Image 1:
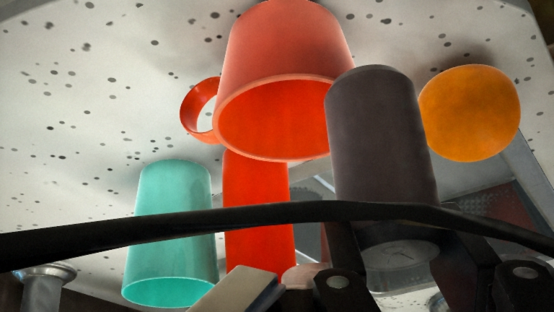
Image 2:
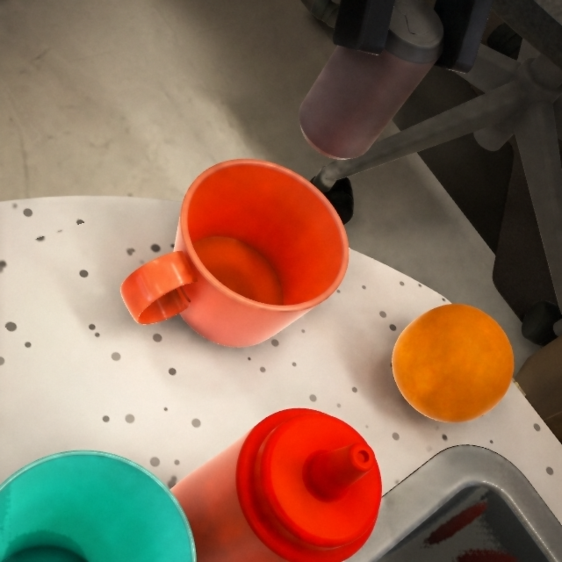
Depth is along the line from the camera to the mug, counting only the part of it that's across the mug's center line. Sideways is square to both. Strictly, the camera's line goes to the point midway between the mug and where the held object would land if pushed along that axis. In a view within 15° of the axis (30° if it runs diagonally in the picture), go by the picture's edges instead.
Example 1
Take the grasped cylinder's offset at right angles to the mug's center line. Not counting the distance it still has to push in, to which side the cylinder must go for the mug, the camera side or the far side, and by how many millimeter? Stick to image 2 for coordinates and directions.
To the camera side, 42 mm.
